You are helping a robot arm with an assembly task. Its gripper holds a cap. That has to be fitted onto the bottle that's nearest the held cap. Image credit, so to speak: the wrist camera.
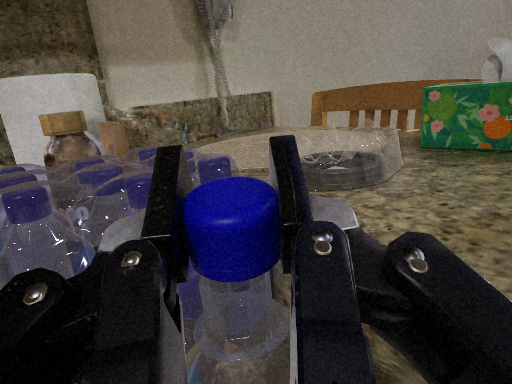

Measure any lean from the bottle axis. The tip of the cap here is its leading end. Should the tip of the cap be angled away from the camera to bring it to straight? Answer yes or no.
no
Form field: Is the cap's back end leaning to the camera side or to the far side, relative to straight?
The back end leans 10° to the camera side.
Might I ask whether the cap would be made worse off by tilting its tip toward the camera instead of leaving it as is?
No
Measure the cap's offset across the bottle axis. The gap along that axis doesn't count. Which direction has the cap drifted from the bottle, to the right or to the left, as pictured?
It has drifted to the right.
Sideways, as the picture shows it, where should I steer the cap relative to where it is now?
Further left
